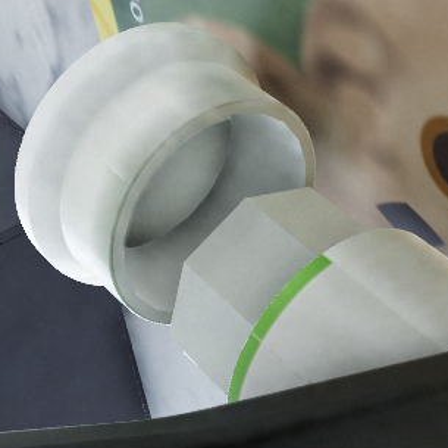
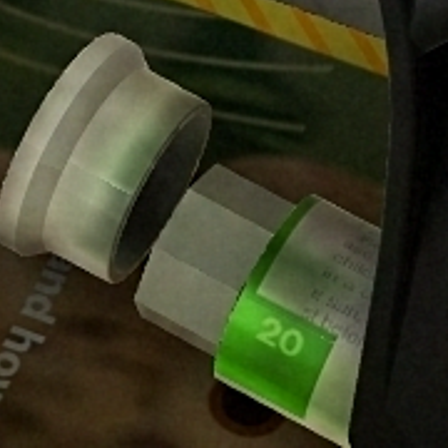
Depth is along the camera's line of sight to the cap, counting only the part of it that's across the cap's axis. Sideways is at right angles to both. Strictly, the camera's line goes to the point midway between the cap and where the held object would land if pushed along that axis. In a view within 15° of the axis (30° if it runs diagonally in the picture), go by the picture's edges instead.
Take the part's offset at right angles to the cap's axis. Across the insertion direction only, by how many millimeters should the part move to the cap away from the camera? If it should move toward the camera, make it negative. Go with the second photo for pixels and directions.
+3.3 mm

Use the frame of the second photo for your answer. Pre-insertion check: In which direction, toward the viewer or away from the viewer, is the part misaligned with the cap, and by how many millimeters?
Toward the viewer, 3.3 mm

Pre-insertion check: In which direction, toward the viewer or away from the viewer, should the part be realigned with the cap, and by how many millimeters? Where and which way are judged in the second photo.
Away from the viewer, 3.3 mm

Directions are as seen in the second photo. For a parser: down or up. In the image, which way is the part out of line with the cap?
down
